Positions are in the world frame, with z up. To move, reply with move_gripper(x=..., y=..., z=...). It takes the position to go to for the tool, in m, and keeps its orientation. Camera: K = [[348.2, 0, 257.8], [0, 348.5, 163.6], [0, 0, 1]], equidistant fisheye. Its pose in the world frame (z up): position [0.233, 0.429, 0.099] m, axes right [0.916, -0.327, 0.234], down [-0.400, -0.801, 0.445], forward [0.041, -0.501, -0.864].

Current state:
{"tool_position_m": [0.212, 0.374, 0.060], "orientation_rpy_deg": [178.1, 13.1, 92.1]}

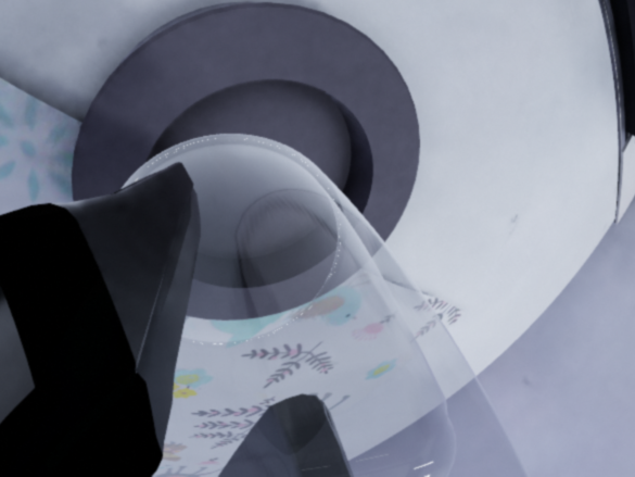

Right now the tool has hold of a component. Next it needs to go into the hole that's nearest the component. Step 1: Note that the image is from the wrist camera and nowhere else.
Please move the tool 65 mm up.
move_gripper(x=0.212, y=0.374, z=0.125)
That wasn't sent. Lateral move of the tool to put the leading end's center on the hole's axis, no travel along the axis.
move_gripper(x=0.226, y=0.378, z=0.060)
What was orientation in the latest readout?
[178.1, 13.1, 92.1]
